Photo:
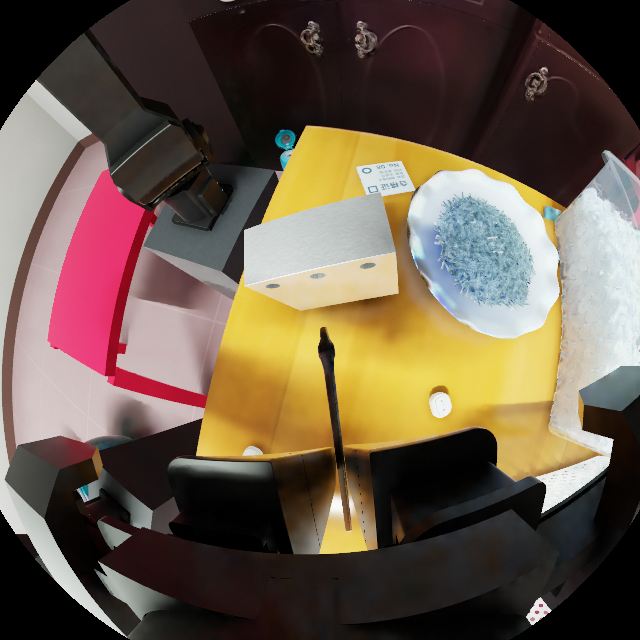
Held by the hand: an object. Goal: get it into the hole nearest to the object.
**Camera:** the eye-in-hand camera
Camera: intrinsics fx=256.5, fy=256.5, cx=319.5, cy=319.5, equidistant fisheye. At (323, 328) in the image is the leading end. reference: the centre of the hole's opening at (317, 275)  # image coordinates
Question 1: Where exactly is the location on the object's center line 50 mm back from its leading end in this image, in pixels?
(335, 419)

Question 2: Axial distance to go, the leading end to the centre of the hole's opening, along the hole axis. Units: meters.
0.0314 m

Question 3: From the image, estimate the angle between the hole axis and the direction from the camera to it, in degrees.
70°

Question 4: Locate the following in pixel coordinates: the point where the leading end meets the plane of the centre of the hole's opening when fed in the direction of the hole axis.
(317, 274)

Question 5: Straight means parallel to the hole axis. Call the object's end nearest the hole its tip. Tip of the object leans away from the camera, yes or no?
Yes

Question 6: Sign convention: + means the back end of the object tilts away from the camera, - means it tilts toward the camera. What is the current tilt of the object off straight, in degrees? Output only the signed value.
-18

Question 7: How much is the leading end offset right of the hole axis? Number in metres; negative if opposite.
-0.0001

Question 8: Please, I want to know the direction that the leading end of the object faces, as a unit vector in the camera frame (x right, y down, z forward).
[-0.11, -0.88, 0.47]
